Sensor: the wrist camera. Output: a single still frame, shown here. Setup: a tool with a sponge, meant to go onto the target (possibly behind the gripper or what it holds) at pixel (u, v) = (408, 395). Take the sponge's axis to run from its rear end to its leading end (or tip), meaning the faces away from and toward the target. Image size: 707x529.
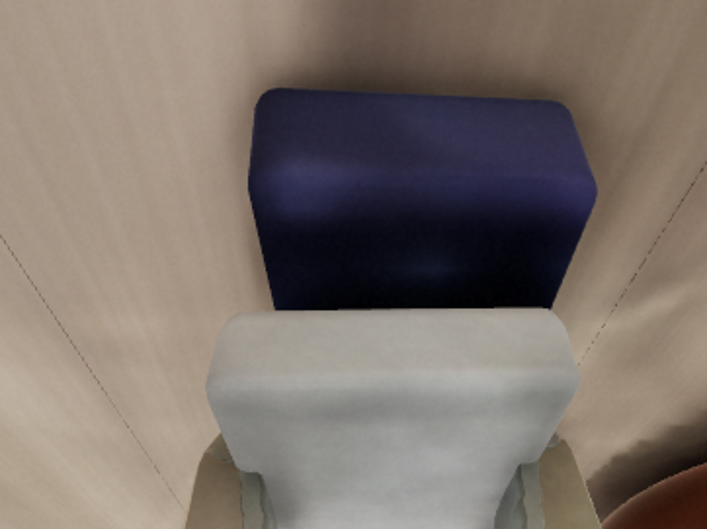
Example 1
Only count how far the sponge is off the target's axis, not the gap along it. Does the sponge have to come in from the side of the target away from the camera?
No

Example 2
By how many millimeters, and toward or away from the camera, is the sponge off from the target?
5 mm toward the camera.

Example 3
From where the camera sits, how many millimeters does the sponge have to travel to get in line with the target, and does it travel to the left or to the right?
6 mm, to the right

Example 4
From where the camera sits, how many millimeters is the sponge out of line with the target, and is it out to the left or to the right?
6 mm, to the left

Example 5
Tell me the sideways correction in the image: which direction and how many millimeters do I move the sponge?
Right, 6 mm
